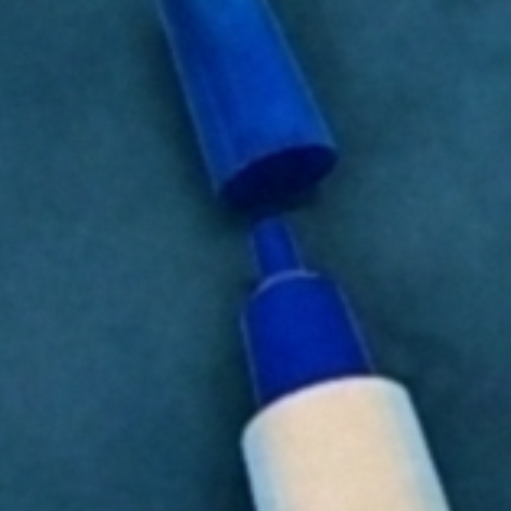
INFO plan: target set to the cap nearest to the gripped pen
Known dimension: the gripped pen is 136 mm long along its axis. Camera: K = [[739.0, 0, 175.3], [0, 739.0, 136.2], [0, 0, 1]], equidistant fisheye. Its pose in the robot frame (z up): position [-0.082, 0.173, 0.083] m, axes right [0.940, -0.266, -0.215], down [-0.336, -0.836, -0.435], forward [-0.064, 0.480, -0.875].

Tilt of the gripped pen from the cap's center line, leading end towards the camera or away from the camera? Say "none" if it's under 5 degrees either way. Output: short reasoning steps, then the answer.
If it were straight, the gripped pen would be seen about 71° from end-on
It's seen about 51° from end-on
Its back end leans 71 - 51 = 20° towards the camera, so its leading end points away from the camera
So: Away
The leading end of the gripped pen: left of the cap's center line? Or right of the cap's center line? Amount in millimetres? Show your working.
Leading end at x=269, y=231, cap at x=278, y=178
Gap along the axis ≈ 6.3 mm
Pushed straight in, it lands at x=250, y=179
Its miss has a component of 26.6 px left
Scale that way ≈ 9.18 px/mm
Offset = 26.6 / 9.18 = 2.9 mm
So: Left, 2.9 mm
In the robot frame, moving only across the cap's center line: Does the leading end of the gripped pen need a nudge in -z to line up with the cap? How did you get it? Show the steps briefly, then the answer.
Move right ≈ 2.9 mm, along [1.00, 0.00, 0.03]
Move away from the camera ≈ 2.5 mm, along [0.03, 0.00, -1.00]
z: 2.9 × 0.03 + 2.5 × -1.0 = -2.4 mm
So: Yes
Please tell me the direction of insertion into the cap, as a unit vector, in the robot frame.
[0.00, 1.00, 0.00]
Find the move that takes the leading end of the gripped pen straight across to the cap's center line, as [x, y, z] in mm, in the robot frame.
[3.0, 0.0, -2.4]
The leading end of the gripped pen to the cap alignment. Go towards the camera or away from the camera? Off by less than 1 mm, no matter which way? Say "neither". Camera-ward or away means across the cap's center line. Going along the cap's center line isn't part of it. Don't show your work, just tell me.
Away
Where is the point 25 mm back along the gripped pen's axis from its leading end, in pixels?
x=333, y=448
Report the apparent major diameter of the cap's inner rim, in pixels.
119 px
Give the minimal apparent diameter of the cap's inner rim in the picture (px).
47 px
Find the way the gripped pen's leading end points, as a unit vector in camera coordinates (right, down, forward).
[-0.14, -0.65, 0.74]
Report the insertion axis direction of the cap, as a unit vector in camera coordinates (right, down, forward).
[-0.27, -0.84, 0.48]
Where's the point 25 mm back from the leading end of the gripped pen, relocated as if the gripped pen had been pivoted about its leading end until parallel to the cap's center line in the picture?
x=348, y=461
